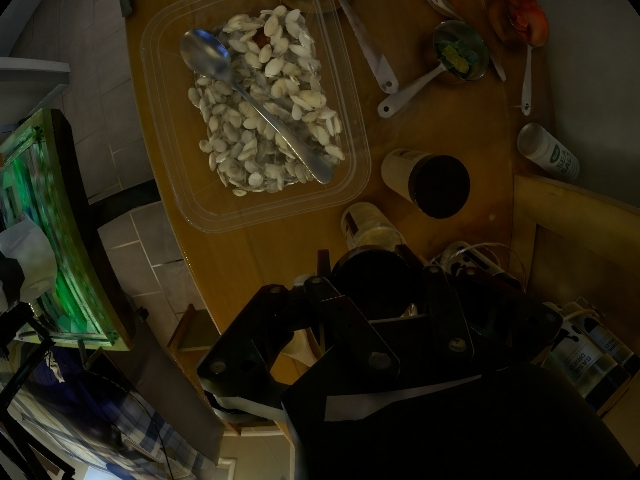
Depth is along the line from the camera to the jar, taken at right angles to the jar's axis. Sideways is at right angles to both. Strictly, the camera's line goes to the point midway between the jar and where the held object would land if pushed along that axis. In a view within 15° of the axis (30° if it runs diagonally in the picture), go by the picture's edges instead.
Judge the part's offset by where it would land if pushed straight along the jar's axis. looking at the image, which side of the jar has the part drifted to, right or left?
left
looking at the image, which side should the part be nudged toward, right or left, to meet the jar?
right
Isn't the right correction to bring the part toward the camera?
No
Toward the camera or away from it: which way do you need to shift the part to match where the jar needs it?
Away
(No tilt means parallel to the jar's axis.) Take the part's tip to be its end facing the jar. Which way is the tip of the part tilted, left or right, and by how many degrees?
Left, 5.3 degrees
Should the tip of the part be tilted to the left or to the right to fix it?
The tip should be tilted to the right.
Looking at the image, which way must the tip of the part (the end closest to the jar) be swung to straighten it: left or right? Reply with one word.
right
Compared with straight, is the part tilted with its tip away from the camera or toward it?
It's tilted with its tip away from the camera.
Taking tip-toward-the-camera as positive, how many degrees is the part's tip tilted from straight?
-9.7 degrees
